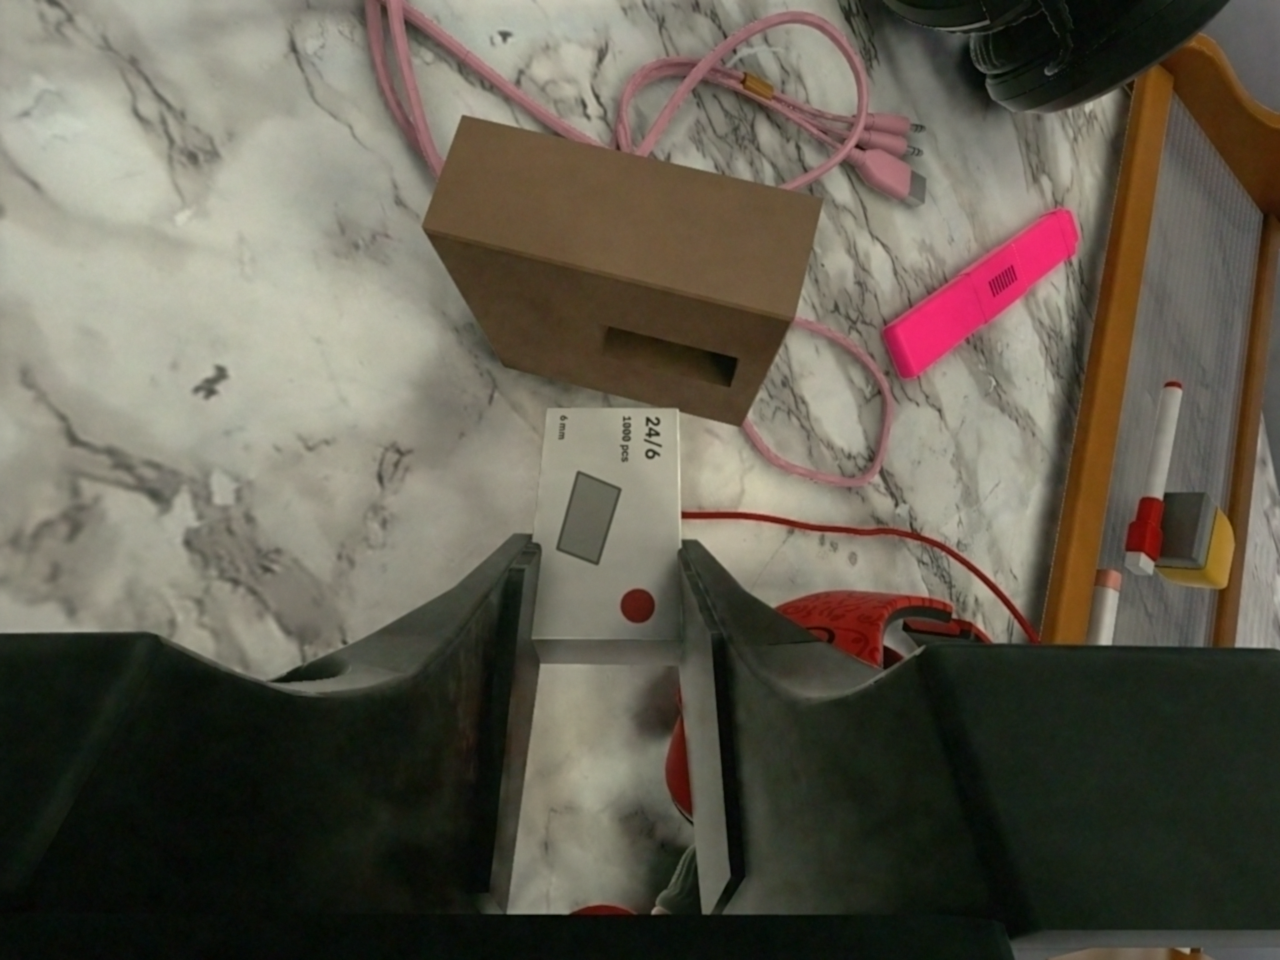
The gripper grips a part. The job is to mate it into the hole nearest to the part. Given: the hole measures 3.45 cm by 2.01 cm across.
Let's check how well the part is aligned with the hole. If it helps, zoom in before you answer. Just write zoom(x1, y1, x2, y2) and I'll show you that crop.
zoom(300, 230, 880, 810)
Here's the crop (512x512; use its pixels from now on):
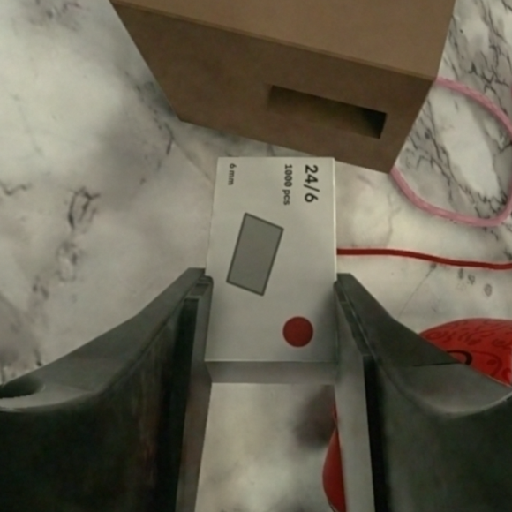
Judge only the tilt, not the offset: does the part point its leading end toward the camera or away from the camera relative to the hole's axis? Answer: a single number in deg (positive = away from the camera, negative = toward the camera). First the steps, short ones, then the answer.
If it were straight, the part would be seen about 76° from end-on
It's seen about 54° from end-on
Its rear end leans 76 - 54 = 22° toward the camera, so its leading end points away from the camera
Answer: 22
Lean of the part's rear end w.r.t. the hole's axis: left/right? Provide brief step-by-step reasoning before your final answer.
Leading end at [277, 174]
50 mm back along its center line: [269, 353]
If it were straight, that would be at [224, 358]
The difference has a component of 41.1 px right
At about 4.17 px/mm, that's 41.1 / 4.17 = 9.9 mm
Its rear end leans asin(9.9 / 50) = 11° that way, so its leading end points left
Answer: right
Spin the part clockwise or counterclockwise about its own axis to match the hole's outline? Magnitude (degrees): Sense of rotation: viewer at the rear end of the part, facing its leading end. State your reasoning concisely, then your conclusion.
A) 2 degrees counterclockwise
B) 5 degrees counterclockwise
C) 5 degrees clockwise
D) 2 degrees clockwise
Across its leading end, its midline runs from [221, 173] to [333, 174]
Matched to the hole, that would run from [220, 172] to [332, 176]
So it's rolled about 2° counterclockwise
Answer: D
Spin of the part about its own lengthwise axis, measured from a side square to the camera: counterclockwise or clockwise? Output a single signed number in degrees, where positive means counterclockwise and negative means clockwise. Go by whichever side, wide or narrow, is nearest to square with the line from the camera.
4
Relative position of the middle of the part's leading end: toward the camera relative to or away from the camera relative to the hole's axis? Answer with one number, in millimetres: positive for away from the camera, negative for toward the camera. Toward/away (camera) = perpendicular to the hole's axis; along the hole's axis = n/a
2.0
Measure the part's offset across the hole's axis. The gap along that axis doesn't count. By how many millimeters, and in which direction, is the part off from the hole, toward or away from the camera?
2.0 mm away from the camera
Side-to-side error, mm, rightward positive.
-7.2 mm
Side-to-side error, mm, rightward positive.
-7.2 mm
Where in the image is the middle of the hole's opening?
[322, 111]
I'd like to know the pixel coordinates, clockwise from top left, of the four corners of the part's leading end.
[217, 155], [334, 156], [331, 191], [224, 190]
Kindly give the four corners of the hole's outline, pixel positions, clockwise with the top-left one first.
[258, 81], [388, 113], [379, 139], [264, 110]
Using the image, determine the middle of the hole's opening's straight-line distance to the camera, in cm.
16.8 cm
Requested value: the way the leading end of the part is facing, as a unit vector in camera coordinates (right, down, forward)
[0.01, -0.85, 0.53]
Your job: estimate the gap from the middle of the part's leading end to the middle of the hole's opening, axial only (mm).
19.9 mm
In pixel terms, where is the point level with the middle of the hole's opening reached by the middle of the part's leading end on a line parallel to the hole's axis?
[296, 107]
